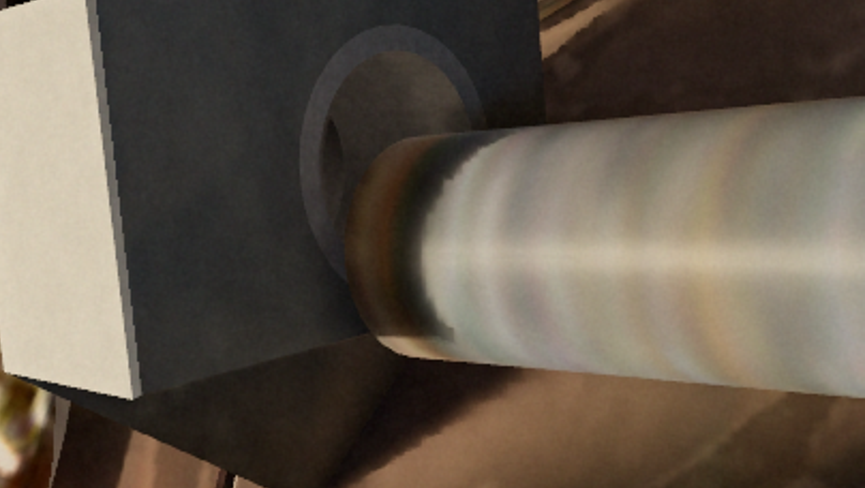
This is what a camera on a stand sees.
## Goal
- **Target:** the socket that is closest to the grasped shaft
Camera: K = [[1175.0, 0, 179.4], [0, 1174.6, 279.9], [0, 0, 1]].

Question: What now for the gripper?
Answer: Shift the grasped shaft 10.6 mm toward the top of the picture and 1.6 mm nearer to the camera. Then push it straight in.
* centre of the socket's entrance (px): [402, 164]
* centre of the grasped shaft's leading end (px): [419, 247]
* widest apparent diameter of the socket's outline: 227 px
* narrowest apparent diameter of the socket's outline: 156 px
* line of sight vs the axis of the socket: 47°
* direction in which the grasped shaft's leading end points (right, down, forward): [-0.59, -0.02, 0.81]
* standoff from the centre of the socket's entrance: 1.3 mm
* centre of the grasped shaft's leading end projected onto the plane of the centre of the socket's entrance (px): [411, 247]
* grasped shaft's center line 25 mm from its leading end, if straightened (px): [590, 250]
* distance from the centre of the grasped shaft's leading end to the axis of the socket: 10.7 mm
